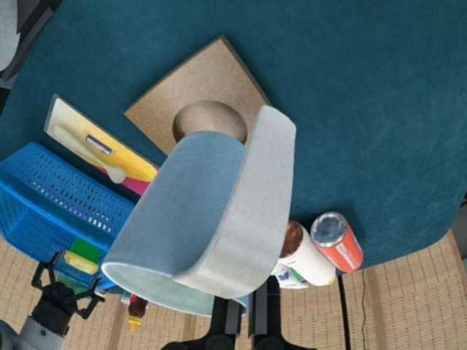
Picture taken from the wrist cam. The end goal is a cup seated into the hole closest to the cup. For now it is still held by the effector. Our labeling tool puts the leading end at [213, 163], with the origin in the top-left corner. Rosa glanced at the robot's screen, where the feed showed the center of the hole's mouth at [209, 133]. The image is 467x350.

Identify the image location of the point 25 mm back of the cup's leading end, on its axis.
[205, 187]
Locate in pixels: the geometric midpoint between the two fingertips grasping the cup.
[247, 281]
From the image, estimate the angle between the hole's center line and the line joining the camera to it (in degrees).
37
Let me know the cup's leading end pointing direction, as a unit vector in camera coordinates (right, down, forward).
[0.16, -0.70, 0.70]
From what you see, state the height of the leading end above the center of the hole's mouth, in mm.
45
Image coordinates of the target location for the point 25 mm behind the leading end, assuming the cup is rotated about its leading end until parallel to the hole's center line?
[209, 188]
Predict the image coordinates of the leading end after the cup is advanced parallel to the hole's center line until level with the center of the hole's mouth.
[219, 129]
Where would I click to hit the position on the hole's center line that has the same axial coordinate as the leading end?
[201, 167]
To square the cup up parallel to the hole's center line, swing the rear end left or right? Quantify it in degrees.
6° right
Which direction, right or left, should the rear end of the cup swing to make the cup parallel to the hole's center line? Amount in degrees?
6° right
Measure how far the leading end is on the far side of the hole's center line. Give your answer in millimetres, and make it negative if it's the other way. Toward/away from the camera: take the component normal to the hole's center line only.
-7
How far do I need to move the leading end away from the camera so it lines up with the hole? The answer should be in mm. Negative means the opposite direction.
7
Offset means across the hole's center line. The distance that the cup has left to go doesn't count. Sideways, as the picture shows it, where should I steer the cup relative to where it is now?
Further left
